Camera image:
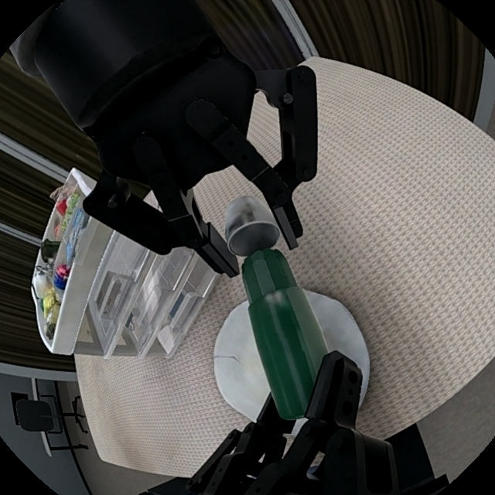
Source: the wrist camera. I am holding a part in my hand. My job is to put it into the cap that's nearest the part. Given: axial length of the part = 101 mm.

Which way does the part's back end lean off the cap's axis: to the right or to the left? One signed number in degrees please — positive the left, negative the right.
0
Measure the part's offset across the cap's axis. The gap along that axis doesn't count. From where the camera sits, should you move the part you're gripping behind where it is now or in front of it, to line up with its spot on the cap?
In front
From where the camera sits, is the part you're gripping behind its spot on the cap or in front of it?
Behind
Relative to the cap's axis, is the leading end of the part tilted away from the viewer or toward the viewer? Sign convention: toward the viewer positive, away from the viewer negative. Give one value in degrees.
1
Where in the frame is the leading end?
(262, 261)
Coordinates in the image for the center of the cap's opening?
(254, 241)
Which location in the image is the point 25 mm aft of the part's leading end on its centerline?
(273, 292)
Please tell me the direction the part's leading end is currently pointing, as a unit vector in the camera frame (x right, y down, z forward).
[-0.25, -0.77, 0.58]
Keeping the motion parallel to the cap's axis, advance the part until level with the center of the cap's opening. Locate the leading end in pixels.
(257, 246)
